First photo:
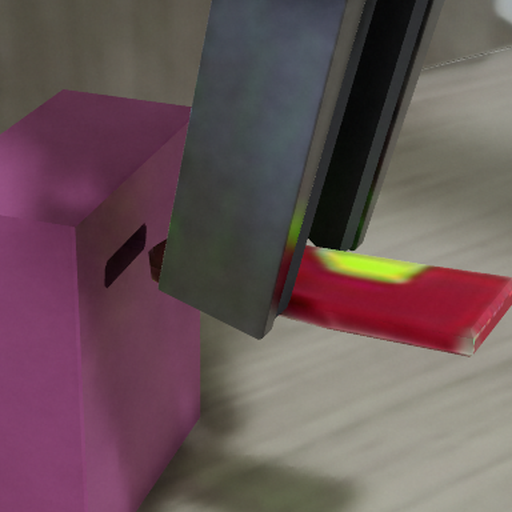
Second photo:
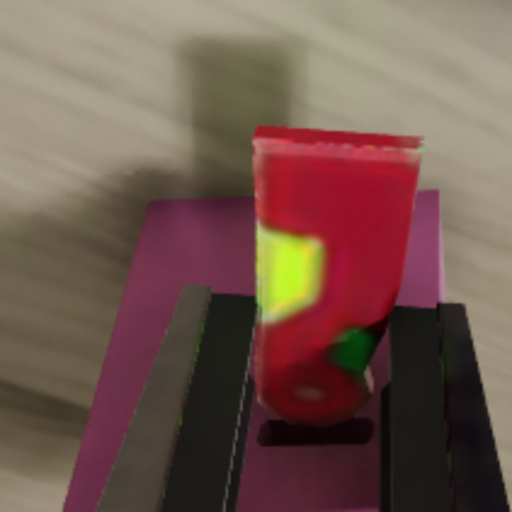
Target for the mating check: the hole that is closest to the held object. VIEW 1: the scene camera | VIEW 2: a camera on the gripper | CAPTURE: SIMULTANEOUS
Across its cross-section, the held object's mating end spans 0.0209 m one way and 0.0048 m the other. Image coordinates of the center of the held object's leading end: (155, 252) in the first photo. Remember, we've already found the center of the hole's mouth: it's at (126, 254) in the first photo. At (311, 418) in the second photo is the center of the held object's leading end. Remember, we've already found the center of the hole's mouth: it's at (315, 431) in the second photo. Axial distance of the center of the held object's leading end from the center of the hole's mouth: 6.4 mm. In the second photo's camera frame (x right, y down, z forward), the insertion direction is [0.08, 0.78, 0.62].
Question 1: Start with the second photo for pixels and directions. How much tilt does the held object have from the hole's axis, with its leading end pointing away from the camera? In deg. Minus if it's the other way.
6
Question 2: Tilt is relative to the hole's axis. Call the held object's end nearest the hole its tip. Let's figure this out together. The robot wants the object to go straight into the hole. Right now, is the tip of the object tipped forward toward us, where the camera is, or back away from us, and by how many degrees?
Back away from us, 6 degrees.
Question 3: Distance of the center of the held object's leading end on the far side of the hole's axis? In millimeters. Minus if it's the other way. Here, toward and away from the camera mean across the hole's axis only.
-2
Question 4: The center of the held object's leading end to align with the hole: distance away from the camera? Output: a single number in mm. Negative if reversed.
2
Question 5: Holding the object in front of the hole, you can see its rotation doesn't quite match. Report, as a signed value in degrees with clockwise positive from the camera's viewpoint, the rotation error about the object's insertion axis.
-2 degrees
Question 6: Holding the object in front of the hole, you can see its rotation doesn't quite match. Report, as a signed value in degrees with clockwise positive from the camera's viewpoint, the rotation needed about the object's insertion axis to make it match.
+2 degrees
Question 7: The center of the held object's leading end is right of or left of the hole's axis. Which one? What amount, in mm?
0 mm
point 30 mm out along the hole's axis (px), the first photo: (269, 278)
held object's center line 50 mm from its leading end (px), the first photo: (388, 295)
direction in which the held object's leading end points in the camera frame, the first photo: [-0.90, -0.18, 0.39]
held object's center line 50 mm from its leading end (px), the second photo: (327, 238)
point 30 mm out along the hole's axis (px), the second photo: (295, 325)
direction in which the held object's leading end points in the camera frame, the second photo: [-0.09, 0.74, 0.67]
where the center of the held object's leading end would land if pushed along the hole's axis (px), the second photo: (315, 439)
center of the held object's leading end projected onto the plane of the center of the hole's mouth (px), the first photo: (125, 247)
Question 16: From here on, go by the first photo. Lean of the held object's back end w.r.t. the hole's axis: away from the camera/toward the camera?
toward
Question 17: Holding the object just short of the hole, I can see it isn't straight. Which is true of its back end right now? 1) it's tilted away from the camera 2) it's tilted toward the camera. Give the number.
2
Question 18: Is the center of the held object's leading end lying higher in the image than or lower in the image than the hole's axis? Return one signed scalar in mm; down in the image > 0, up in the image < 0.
-1
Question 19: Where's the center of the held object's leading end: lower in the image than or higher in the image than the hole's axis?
higher
